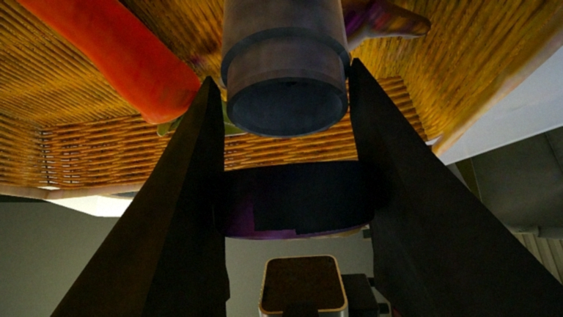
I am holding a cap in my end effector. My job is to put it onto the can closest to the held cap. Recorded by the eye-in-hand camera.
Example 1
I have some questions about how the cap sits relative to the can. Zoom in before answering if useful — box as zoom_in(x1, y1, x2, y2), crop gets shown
zoom_in(120, 20, 390, 290)
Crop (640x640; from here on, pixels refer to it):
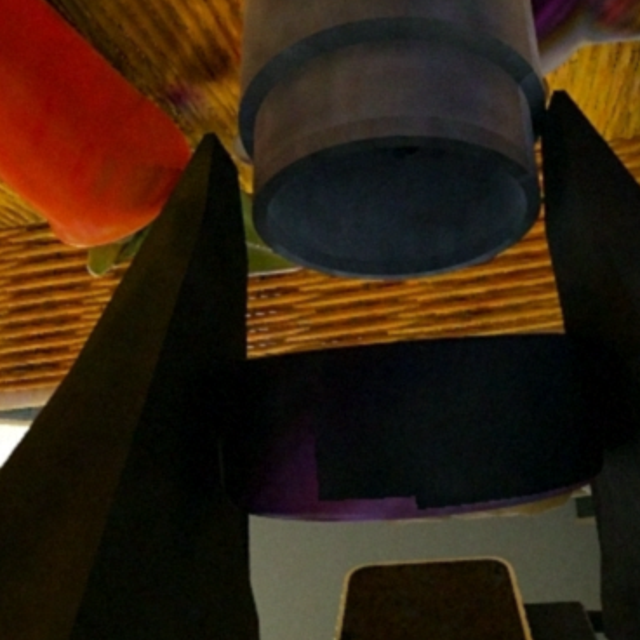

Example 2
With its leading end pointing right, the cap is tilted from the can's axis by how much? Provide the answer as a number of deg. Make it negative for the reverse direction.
-2

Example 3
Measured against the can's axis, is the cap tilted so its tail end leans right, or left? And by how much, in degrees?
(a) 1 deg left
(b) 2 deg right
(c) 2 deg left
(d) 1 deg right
b

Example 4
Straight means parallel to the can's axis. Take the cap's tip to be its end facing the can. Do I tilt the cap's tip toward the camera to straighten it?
No.

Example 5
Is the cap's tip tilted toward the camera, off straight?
Yes.

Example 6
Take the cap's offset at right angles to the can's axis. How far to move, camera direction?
3.6 mm toward the camera.

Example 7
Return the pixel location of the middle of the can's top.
(396, 223)

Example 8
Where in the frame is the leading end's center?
(400, 354)

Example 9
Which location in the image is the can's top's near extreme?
(392, 134)

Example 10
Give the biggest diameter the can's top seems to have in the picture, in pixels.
292

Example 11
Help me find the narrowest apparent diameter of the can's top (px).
144

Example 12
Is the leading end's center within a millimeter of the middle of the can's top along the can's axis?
No

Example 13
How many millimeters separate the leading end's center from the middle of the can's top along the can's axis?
18.2 mm

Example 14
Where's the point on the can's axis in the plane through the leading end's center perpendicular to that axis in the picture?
(402, 347)

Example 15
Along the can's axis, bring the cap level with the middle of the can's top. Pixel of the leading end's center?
(394, 235)
